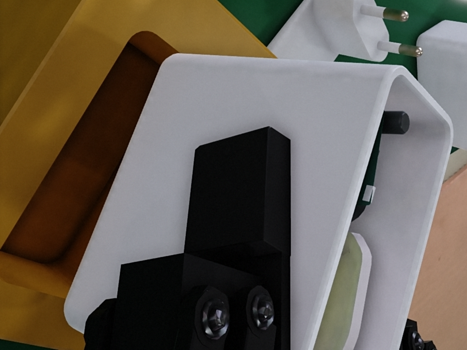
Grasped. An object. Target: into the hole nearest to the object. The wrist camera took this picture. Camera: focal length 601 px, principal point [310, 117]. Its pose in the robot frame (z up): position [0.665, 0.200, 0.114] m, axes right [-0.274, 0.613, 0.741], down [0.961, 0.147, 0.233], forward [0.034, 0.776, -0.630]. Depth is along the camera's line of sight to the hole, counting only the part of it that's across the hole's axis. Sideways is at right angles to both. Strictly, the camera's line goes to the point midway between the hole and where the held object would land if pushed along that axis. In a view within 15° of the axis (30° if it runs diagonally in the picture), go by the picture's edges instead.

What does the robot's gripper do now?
Swing the object's tail end 9 degrees toward the bottom of the picture, pivoting on its leading end. Roll it 4 degrees clockwise, as seen from its tail end. Then guide it straight in.

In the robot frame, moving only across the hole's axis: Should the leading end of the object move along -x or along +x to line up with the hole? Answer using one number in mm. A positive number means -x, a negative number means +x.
0.7

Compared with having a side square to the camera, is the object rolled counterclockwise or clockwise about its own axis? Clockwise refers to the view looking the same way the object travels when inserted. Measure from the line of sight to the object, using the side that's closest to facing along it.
clockwise

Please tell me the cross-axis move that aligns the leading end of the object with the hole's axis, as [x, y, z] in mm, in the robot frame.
[-0.7, -0.4, 0.0]

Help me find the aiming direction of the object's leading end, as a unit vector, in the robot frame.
[0.14, -0.04, -0.99]

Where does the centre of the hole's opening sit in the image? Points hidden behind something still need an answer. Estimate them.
[122, 171]

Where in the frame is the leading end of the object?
[164, 196]

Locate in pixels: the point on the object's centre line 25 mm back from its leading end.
[248, 219]

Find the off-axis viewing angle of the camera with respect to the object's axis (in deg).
42

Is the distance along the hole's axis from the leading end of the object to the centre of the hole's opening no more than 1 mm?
no

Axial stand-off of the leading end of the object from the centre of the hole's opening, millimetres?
16.8 mm

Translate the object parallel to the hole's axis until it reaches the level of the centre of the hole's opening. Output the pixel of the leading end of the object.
[123, 174]
